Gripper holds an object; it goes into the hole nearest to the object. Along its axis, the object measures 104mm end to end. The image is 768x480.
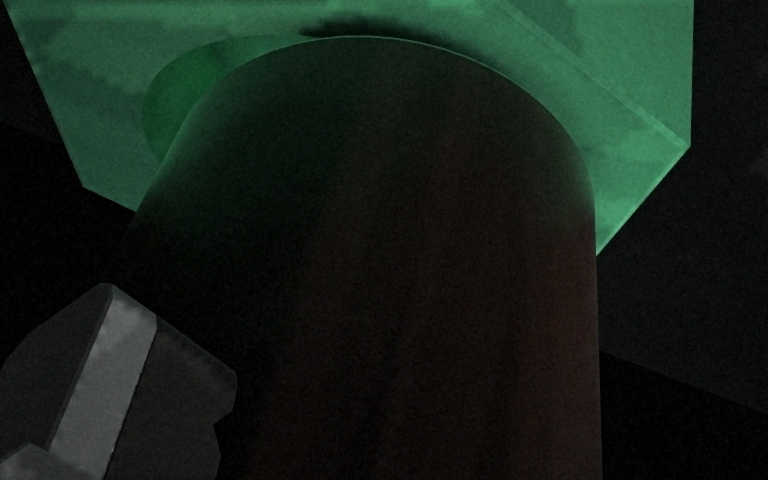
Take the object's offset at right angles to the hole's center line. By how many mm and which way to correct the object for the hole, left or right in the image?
11 mm left

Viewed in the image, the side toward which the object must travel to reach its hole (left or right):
Left

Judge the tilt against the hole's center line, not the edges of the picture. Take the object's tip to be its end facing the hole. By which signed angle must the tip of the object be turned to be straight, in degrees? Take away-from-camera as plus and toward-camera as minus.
-15°

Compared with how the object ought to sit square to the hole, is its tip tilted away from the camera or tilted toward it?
Away from the camera

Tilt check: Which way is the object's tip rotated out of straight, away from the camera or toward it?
The tip is rotated 15° away from the camera.

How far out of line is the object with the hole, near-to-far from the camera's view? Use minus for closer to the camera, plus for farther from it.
-12 mm

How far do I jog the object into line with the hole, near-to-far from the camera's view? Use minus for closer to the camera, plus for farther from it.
+12 mm

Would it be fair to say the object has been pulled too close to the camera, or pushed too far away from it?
pulled
